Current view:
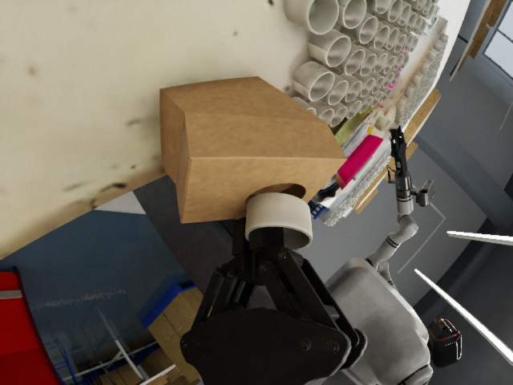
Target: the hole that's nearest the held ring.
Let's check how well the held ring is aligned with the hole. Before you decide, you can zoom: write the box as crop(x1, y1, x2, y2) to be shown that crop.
crop(200, 140, 320, 260)
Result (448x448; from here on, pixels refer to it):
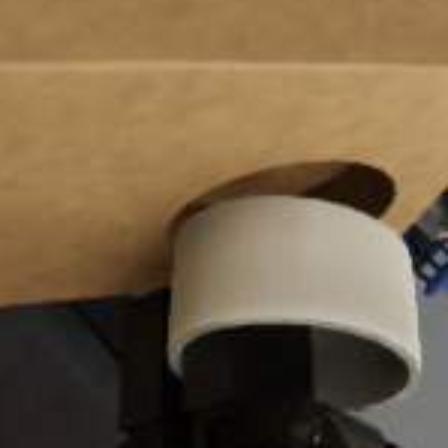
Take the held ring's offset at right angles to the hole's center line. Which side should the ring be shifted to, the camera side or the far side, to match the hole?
The camera side, 1.8 mm.
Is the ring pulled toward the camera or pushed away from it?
pushed
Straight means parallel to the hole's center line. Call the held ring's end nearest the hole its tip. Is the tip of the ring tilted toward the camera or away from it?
away
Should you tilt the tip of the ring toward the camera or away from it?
toward
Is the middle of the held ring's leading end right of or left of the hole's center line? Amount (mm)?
left, 0.4 mm
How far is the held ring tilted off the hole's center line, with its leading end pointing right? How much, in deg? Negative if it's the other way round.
15
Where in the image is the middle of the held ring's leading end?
x=295, y=257
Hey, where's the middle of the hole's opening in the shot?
x=285, y=217
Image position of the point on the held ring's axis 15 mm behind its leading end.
x=296, y=352
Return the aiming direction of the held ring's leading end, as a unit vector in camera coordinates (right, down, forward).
[0.04, -0.80, 0.60]
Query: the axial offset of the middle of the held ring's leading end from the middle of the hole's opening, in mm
5.5 mm
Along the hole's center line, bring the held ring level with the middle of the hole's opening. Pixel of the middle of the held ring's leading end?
x=284, y=223
